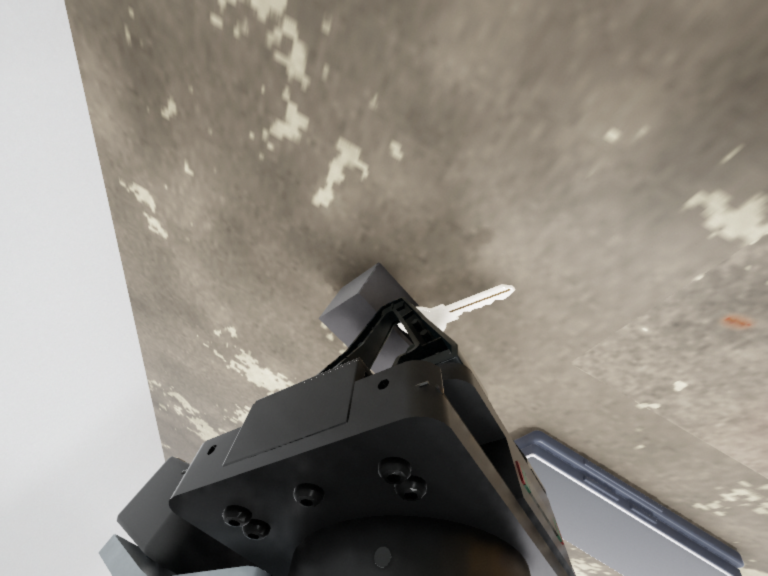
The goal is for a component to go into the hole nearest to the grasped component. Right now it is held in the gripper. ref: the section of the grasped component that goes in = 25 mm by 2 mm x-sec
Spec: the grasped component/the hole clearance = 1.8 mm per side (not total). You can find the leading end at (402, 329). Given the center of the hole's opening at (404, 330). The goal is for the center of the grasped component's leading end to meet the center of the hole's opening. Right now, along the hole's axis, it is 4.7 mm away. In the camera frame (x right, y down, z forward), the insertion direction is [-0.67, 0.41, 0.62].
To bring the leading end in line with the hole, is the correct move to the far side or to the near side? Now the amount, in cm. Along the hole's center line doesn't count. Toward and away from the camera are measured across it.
far side, 0.69 cm
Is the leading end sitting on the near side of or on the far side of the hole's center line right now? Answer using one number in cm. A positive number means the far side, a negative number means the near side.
-0.69
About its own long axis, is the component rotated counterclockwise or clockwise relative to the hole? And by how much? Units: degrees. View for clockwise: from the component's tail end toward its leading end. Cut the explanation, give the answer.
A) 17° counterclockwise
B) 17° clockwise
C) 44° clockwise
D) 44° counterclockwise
A
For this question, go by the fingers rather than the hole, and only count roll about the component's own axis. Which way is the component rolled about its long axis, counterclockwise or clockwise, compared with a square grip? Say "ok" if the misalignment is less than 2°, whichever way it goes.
counterclockwise
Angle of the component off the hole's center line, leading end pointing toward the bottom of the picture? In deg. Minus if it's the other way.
-3
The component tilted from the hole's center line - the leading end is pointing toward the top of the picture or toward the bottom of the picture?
up
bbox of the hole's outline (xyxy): [385, 308, 422, 350]
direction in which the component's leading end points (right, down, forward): [-0.69, 0.36, 0.63]
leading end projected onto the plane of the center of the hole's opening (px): (396, 332)
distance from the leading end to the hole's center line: 0.70 cm
